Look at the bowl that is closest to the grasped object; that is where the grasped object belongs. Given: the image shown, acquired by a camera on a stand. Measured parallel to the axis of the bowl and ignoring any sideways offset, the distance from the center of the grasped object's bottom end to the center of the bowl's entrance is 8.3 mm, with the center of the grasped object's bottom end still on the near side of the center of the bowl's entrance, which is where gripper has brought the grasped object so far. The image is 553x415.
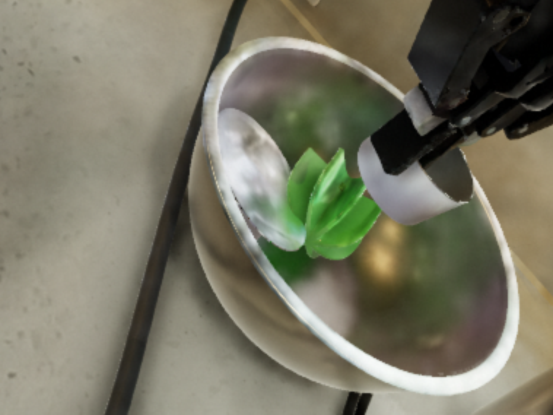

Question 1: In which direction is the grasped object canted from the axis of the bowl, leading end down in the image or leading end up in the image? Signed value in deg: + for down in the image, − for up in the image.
-7
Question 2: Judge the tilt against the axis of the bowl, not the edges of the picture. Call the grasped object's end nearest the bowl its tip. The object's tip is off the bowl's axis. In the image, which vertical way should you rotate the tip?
Down
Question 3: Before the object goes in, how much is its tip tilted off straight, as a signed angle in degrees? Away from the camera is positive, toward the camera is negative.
-4°
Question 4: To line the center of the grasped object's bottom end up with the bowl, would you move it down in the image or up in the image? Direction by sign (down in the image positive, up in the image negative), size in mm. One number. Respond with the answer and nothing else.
-0.9
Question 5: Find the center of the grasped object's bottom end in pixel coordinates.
(388, 182)
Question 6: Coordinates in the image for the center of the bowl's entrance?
(378, 189)
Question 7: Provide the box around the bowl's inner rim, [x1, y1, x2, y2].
[217, 45, 509, 376]
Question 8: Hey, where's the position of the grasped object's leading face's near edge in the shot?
(370, 198)
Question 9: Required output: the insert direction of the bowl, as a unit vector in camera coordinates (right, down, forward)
[-0.64, 0.62, 0.45]
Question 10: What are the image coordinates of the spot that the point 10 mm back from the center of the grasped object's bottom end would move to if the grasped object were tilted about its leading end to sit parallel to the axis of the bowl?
(402, 171)
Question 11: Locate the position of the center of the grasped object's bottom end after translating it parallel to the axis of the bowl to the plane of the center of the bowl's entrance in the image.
(377, 192)
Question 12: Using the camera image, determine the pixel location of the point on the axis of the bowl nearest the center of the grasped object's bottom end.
(389, 179)
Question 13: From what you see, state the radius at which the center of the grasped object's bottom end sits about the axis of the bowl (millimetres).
2.3
